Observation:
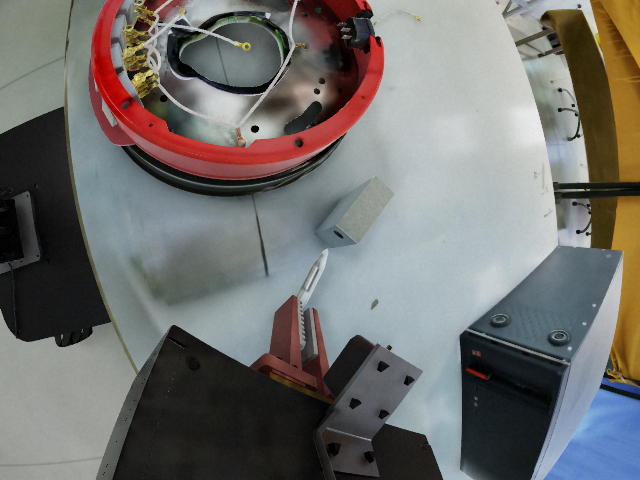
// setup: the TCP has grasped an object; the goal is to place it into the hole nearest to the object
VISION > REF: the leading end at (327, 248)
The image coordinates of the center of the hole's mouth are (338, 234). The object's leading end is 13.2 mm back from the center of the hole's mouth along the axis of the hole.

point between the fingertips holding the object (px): (295, 312)
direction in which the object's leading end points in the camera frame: [0.43, -0.81, 0.41]
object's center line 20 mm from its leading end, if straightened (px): (310, 271)
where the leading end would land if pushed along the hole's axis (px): (338, 234)
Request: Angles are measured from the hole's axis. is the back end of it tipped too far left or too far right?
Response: right
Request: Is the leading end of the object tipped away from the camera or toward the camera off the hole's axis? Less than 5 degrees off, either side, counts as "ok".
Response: away
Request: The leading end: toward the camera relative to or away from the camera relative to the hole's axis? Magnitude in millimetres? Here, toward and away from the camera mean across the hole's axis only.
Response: Unclear from this view: somewhere between 4.0 mm toward and 8.0 mm away. I'd look again from closer, or from another side.
